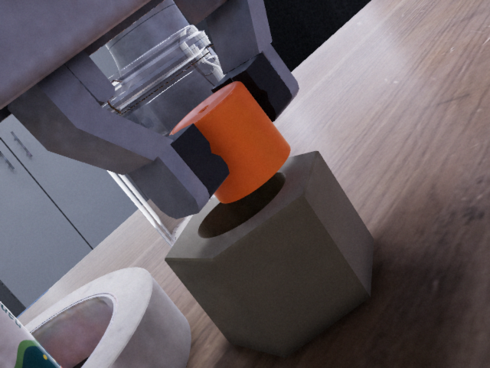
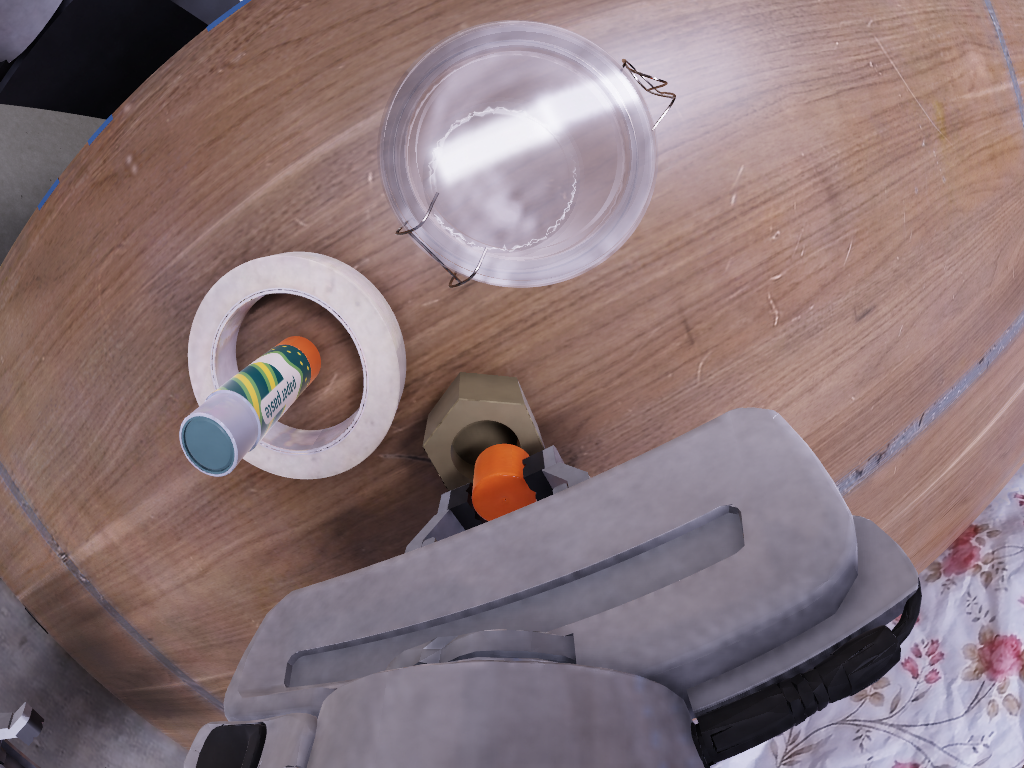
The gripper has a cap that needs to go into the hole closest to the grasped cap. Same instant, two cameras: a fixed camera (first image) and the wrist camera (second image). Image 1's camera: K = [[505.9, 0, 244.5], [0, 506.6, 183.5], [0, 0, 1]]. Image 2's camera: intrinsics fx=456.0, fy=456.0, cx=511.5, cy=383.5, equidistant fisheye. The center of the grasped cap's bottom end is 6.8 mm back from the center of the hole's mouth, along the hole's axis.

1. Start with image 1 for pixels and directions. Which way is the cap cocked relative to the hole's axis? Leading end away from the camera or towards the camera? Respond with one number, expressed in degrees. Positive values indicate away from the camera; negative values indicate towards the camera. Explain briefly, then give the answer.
Leading end at (254, 173)
20 mm back along its center line: (212, 120)
If it were straight, that would be at (216, 117)
The difference has a component of 0.3 px towards the camera
At about 0.48 px/mm, that's 0.3 / 0.48 = 0.6 mm
Its rear end leans asin(0.6 / 20) = 2° that way, so its leading end points away from the camera
Final answer: 2

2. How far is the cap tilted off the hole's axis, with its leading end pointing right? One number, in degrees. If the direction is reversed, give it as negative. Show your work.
Leading end at (254, 173)
20 mm back along its center line: (212, 120)
If it were straight, that would be at (216, 117)
The difference has a component of 5.0 px left
At about 3.5 px/mm, that's 5.0 / 3.5 = 1.4 mm
Its rear end leans asin(1.4 / 20) = 4° that way, so its leading end points right
Final answer: 4

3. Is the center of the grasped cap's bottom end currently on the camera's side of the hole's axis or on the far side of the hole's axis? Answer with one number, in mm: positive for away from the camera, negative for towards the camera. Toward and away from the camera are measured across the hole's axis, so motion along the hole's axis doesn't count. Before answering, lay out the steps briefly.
Image 1: leading end at (254, 173), hole at (241, 203)
Image 2: leading end at (504, 469), hole at (485, 452)
Let g be the gap along the axis, d the offset away from image 1's camera, and s the offset to the right in image 1
s ≈ 8.6 mm
In image 1 it looks 5.2 mm out along the axis: 0.96 g + 0.3 d - 0.01 s = 5.2
In image 2 it looks 8.3 mm out along the axis: 0.48 g - 0.86 d + 0.18 s = 8.3
Solving: g = 6.8 mm, d = -4.1 mm
Final answer: -4.1
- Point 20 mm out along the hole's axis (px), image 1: (204, 151)
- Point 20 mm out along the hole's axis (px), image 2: (487, 475)
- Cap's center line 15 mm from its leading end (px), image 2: (504, 487)
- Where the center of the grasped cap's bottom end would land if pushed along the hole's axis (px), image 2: (503, 461)
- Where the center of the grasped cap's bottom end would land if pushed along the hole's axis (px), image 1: (266, 191)

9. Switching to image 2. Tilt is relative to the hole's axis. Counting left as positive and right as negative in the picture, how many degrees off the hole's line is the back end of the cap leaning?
4°

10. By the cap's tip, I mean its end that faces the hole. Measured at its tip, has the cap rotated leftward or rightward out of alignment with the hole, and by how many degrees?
Rightward, 4°
